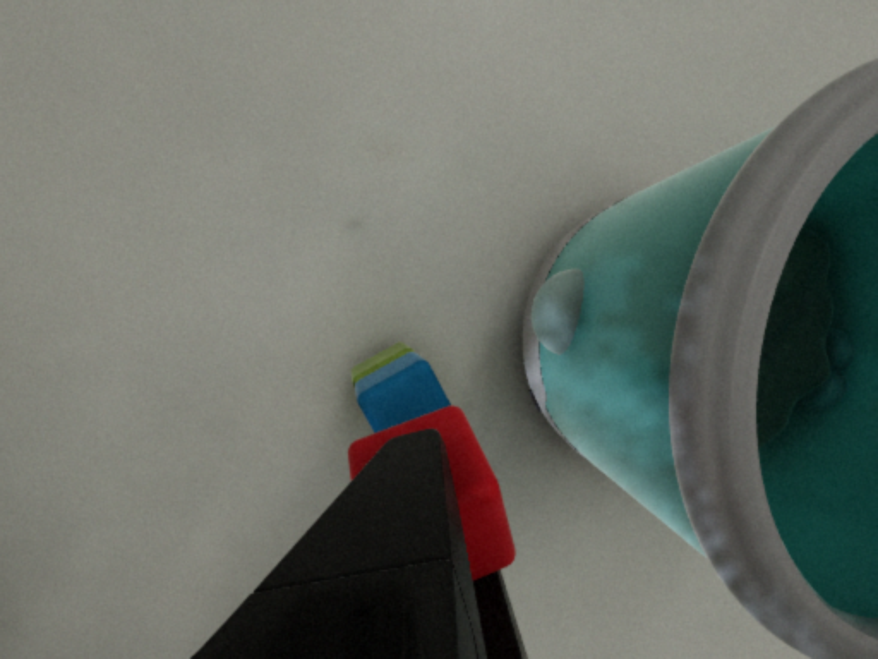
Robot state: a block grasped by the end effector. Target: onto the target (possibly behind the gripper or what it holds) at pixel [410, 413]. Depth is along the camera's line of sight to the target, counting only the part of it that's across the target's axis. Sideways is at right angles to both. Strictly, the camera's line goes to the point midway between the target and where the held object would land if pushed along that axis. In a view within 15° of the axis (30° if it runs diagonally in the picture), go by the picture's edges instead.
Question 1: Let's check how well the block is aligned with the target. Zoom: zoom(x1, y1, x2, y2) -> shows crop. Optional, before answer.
zoom(290, 280, 530, 520)
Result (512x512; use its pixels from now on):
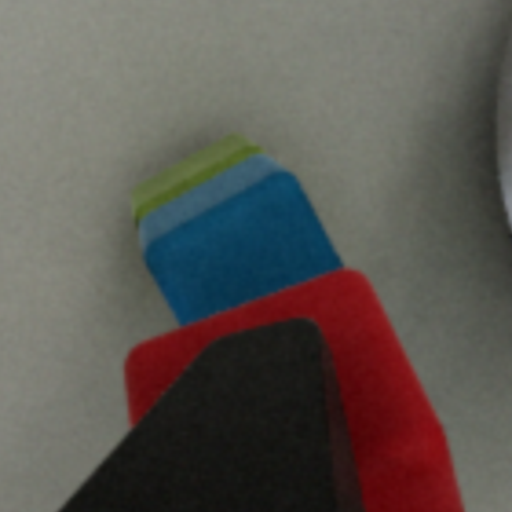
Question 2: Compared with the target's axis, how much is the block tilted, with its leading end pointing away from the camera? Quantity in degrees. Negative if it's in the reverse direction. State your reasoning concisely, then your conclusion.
If it were straight, the block would be seen about 22° from end-on
It's seen about 44° from end-on
Its tail end leans 44 - 22 = 22° farther from the camera, so its leading end points closer to the camera
Final answer: -22
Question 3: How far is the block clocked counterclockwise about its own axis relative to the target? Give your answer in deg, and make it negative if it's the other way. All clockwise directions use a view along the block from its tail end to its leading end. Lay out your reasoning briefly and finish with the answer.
Across its leading end, its midline runs from (156, 420) to (379, 336)
Matched to the target, that would run from (162, 431) to (374, 325)
So it's rolled about 8° clockwise
Final answer: -8
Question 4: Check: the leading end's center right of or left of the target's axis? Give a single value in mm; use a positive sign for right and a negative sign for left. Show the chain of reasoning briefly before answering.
Leading end at (269, 378), target at (258, 285)
Gap along the axis ≈ 38.2 mm
Pushed straight on, it lands at (225, 288)
Its miss has a component of 30.2 px left
Scale that way ≈ 6.82 px/mm
Offset = 30.2 / 6.82 = 4.4 mm
Final answer: -4.4
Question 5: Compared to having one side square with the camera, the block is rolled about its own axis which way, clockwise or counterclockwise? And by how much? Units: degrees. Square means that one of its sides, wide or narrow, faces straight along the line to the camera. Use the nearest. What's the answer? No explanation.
3 degrees counterclockwise
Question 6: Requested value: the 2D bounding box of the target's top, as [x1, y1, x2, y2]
[143, 171, 366, 398]
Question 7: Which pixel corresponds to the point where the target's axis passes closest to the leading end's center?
(313, 373)
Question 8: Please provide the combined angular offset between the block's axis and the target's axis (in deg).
23
